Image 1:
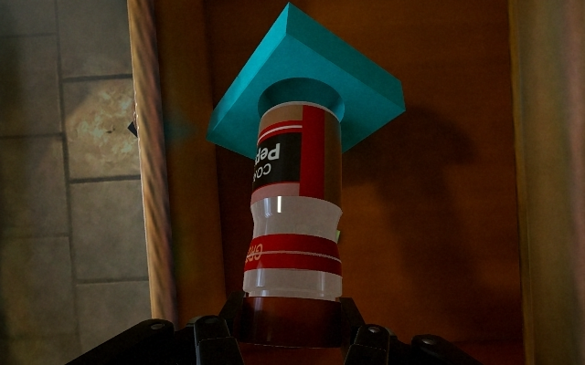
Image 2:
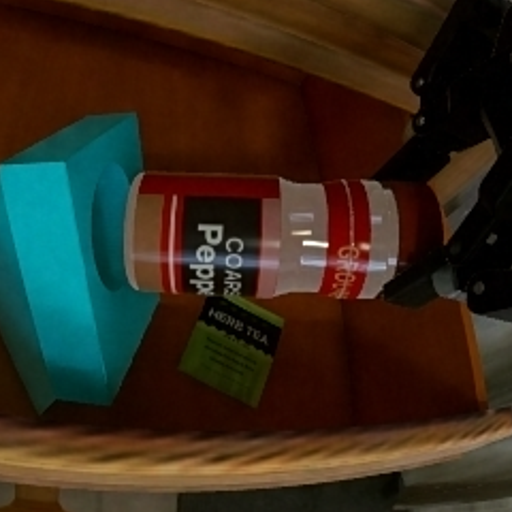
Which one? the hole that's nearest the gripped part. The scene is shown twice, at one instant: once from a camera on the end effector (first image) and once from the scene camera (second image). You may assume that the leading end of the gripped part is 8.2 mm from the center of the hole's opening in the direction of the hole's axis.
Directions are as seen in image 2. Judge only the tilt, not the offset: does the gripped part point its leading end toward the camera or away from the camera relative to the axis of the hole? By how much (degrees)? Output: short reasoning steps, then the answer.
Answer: If it were straight, the gripped part would be seen about 73° from end-on
It's seen about 78° from end-on
Its rear end leans 78 - 73 = 5° away from the camera, so its leading end points toward the camera
Answer: Toward, 5 deg

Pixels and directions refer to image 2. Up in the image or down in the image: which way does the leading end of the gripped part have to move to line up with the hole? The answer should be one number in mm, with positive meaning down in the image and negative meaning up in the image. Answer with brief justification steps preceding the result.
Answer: Leading end at (135, 230), hole at (115, 227)
Gap along the axis ≈ 8.2 mm
Pushed straight in, it lands at (117, 230)
Its miss has a component of 3.7 px down in the image
Scale that way ≈ 2.23 px/mm
Offset = 3.7 / 2.23 = 1.7 mm
Answer: -1.7

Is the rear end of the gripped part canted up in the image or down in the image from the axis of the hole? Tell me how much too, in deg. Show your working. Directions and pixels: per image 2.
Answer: Leading end at (135, 230)
50 mm back along its center line: (248, 235)
If it were straight, that would be at (248, 229)
The difference has a component of 6.4 px down in the image
At about 2.33 px/mm, that's 6.4 / 2.33 = 2.7 mm
Its rear end leans asin(2.7 / 50) = 3° that way, so its leading end points up in the image
Answer: Down, 3 deg

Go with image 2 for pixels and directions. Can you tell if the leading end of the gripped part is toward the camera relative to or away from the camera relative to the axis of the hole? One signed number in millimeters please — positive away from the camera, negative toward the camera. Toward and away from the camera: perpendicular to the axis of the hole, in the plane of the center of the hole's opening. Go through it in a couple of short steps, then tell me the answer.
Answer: Image 2: leading end at (135, 230), hole at (115, 227)
Image 1: leading end at (300, 124), hole at (300, 111)
Let g be the gap along the axis, d the offset away from image 2's camera, and s the offset downward in image 2
s ≈ 1.7 mm
In image 2 it looks 8.7 mm out along the axis: 0.94 g + 0.34 d = 8.7
In image 1 it looks 0.1 mm across the axis (right is positive): 0.55 d - 0.84 s = 0.1
Solving: g = 8.3 mm, d = 2.8 mm
Answer: +2.8
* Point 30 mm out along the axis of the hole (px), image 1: (298, 147)
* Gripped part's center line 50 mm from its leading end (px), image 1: (296, 194)
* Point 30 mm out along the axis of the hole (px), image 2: (181, 226)
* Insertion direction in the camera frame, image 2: [-0.96, 0.03, 0.27]
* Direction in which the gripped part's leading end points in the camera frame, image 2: [-0.98, -0.03, 0.18]
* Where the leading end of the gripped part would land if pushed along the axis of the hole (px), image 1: (300, 114)
